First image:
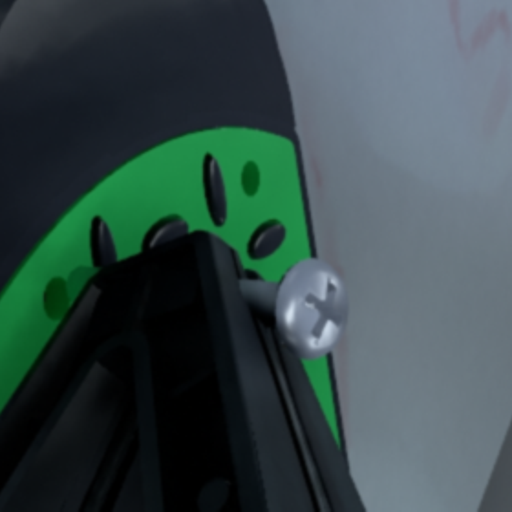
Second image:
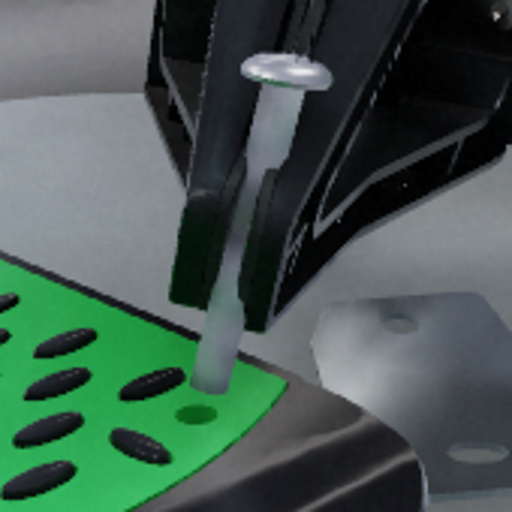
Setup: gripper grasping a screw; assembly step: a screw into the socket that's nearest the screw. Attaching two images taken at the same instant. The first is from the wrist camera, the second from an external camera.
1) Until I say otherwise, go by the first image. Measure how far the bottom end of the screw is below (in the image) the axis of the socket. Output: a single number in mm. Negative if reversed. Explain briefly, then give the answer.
Leading end at (81, 285), socket at (57, 299)
Gap along the axis ≈ 3.6 mm
Pushed straight in, it lands at (52, 283)
Its miss has a component of 15.0 px up in the image
Scale that way ≈ 10.33 px/mm
Offset = 15.0 / 10.33 = 1.5 mm
Answer: -1.5

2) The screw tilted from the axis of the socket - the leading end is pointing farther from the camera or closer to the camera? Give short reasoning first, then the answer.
If it were straight, the screw would be seen about 53° from end-on
It's seen about 38° from end-on
Its rear end leans 53 - 38 = 15° closer to the camera, so its leading end points farther from the camera
Answer: Farther

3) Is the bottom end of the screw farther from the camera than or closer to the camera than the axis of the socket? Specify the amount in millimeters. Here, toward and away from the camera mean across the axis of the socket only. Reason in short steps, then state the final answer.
The first image: leading end at (81, 285), socket at (57, 299)
The second image: leading end at (208, 387), socket at (196, 414)
Let g be the gap along the axis, d the offset away from the first image's camera, and s the offset downward in the first image
s ≈ -1.5 mm
In the first image it looks 2.3 mm out along the axis: 0.78 g + 0.62 d = 2.3
In the second image it looks 1.2 mm across the axis (right is positive): -0.96 d - 0.29 s = 1.2
Solving: g = 3.6 mm, d = -0.8 mm
Answer: 0.8 mm closer
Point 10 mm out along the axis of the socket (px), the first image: (140, 305)
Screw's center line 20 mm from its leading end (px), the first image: (227, 300)
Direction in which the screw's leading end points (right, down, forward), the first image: [-0.60, 0.04, 0.80]
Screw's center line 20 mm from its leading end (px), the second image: (259, 183)
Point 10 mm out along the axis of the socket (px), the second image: (194, 322)
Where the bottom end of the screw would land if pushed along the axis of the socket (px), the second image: (208, 419)
